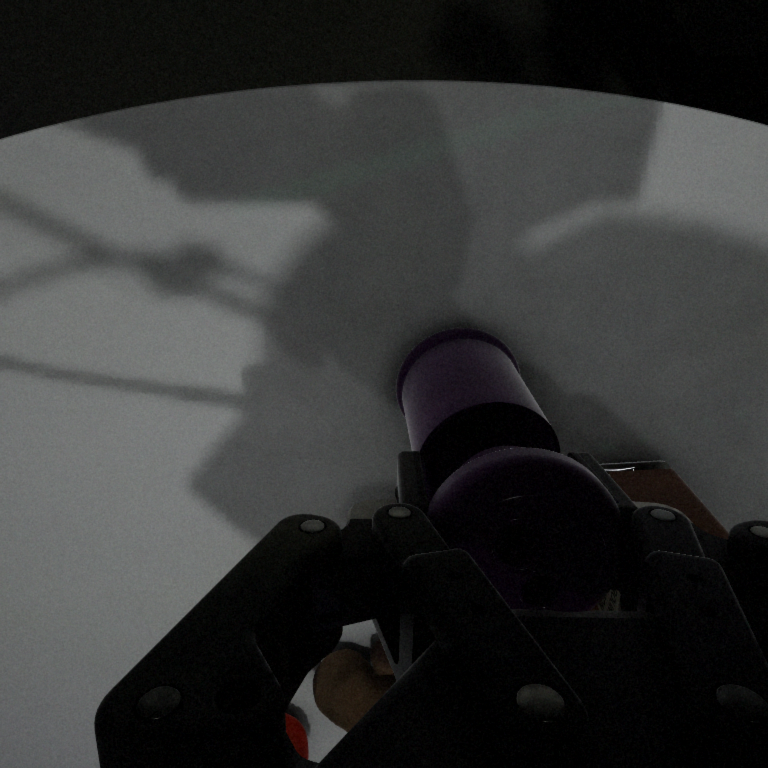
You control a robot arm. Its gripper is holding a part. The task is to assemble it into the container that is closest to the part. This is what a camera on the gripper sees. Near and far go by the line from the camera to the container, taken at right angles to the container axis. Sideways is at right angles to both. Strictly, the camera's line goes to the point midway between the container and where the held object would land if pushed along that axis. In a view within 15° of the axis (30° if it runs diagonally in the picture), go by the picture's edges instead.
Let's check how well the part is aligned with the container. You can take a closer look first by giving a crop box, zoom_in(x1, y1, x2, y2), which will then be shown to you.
zoom_in(320, 370, 670, 720)
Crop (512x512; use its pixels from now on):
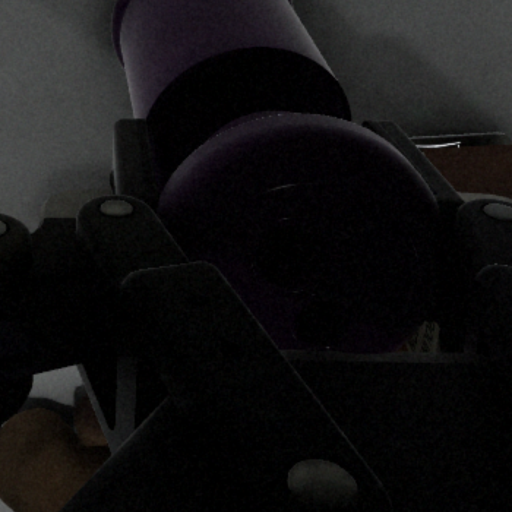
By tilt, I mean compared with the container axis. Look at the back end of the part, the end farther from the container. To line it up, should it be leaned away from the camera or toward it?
Away
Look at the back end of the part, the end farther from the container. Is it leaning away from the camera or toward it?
Toward it
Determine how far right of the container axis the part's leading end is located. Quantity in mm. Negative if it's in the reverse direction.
+1.1
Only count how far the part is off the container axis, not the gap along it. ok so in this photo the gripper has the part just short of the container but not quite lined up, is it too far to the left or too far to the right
too far to the right
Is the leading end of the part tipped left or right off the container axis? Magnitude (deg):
Right, 1°
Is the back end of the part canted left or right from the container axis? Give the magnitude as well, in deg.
Left, 1°
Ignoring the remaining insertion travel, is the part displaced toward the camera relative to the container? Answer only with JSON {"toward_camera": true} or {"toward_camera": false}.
{"toward_camera": true}
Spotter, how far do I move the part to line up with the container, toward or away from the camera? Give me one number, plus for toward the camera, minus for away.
-1.6 mm
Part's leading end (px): [269, 182]
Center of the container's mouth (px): [246, 140]
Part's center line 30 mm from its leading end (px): [305, 286]
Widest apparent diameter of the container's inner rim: 199 px
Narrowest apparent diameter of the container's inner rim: 159 px
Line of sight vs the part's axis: 32°
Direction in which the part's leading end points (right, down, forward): [0.02, -0.34, 0.94]
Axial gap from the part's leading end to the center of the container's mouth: 16.1 mm
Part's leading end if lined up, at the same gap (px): [266, 190]
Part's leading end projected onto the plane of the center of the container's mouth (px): [249, 132]
